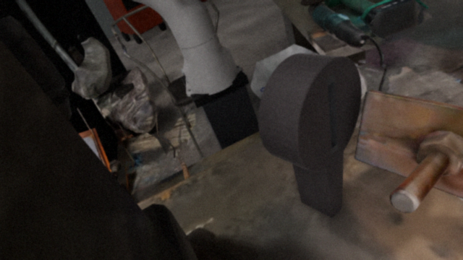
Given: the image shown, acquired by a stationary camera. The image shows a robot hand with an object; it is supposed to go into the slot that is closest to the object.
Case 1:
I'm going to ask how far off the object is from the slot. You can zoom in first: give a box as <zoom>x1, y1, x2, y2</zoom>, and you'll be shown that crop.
<zoom>303, 40, 463, 200</zoom>
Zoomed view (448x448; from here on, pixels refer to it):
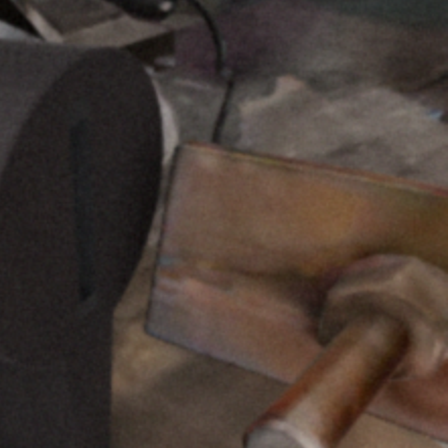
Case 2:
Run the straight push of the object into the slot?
No. Twist the object 13 deg counterclockwise, as seen from its rear end. Move the object 1 mm up in the image and 9 mm closer to the camera. Then guide it straight in.
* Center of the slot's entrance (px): (83, 215)
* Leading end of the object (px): (162, 240)
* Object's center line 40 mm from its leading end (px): (349, 291)
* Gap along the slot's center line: 17 mm
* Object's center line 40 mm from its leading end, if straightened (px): (349, 286)
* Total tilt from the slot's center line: 2 deg
